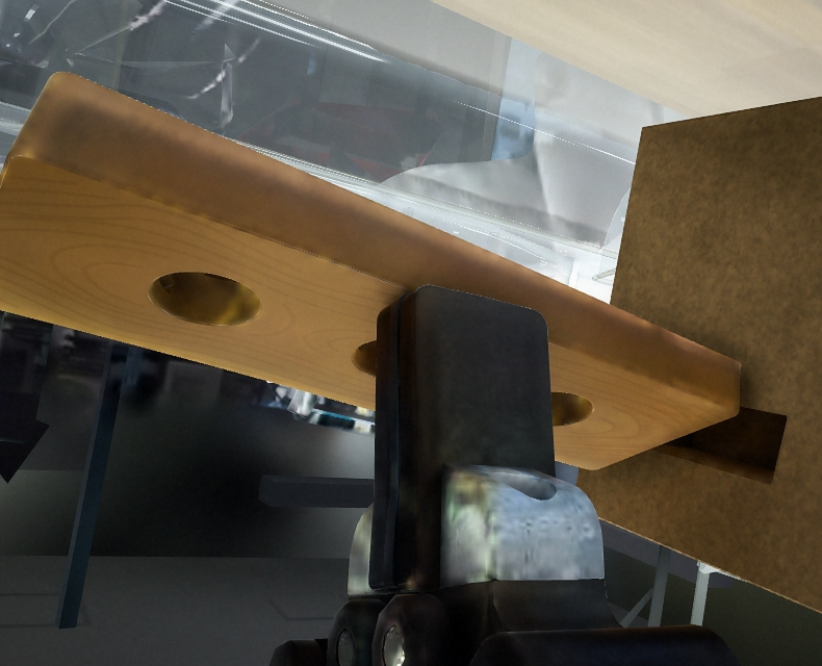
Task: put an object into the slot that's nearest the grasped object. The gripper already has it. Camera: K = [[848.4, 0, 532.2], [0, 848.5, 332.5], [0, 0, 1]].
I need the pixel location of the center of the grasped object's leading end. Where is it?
(668, 422)
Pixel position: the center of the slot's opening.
(691, 428)
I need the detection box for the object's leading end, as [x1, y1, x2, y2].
[600, 365, 745, 467]
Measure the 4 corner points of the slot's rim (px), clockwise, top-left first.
(624, 382), (787, 415), (774, 486), (614, 439)
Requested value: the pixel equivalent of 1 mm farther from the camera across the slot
3.8
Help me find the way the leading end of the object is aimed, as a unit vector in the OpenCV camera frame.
[0.80, 0.31, 0.52]
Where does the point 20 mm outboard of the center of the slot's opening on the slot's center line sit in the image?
(613, 417)
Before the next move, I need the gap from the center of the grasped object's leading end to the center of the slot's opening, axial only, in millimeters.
3.1 mm
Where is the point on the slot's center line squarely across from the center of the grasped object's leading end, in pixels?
(680, 427)
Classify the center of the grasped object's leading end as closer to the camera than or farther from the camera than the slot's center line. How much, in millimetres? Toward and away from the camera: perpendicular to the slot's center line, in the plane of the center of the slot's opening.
farther, 3.3 mm
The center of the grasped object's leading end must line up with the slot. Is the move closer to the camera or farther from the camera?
closer
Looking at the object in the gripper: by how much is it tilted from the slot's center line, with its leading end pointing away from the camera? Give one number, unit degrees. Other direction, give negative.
-2
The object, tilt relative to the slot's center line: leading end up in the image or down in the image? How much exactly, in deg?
down, 9 deg
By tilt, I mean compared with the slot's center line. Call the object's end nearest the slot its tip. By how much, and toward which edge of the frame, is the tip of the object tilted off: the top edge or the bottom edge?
9° toward the bottom edge
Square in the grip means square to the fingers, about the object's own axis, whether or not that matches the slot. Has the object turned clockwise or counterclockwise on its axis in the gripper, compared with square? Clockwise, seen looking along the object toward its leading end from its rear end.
counterclockwise
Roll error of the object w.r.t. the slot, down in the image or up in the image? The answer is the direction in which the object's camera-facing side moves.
up
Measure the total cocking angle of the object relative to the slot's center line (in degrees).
9 deg
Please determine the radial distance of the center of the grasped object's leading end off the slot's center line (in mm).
3.4 mm
